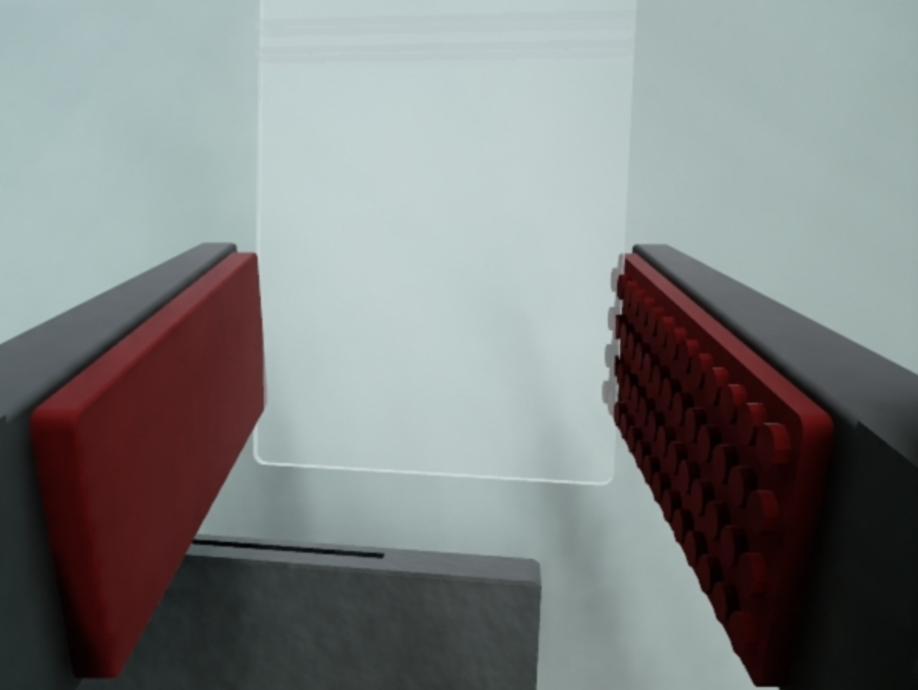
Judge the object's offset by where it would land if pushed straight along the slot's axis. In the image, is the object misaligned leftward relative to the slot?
No
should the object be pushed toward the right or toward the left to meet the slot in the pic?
toward the left
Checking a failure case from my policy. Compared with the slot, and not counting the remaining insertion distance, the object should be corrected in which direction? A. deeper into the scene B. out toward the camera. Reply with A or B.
A
